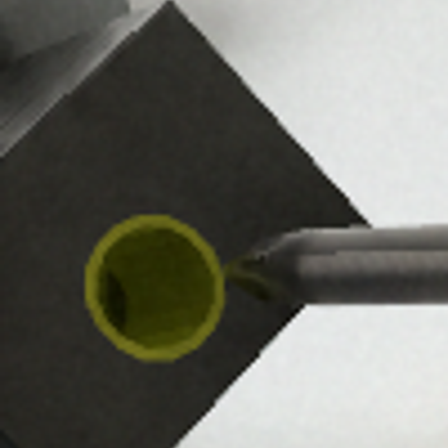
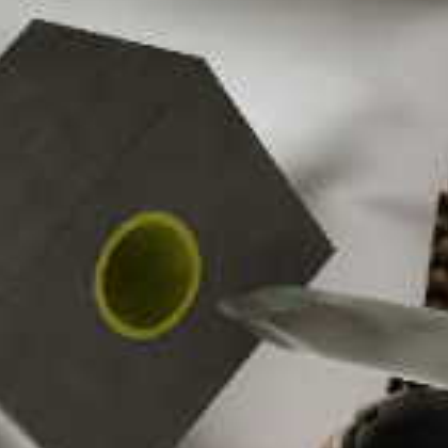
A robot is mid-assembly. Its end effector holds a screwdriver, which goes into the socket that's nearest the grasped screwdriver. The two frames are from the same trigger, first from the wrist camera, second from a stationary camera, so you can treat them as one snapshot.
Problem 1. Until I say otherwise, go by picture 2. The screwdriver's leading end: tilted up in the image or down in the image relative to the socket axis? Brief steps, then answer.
Leading end at (221, 304)
10 mm back along its center line: (299, 320)
If it were straight, that would be at (297, 333)
The difference has a component of 13.7 px up in the image
At about 12.48 px/mm, that's 13.7 / 12.48 = 1.1 mm
Its tail end leans asin(1.1 / 10) = 6° that way, so its leading end points down in the image
Final answer: Down
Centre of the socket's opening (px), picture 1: (156, 287)
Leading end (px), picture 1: (223, 271)
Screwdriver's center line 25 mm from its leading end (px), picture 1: (399, 265)
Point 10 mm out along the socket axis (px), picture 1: (220, 271)
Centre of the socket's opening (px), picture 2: (148, 276)
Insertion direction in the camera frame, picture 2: [-0.66, -0.32, 0.68]
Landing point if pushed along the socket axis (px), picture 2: (148, 275)
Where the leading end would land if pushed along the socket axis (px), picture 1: (155, 287)
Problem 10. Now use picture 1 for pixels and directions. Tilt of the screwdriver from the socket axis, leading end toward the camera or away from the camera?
Away
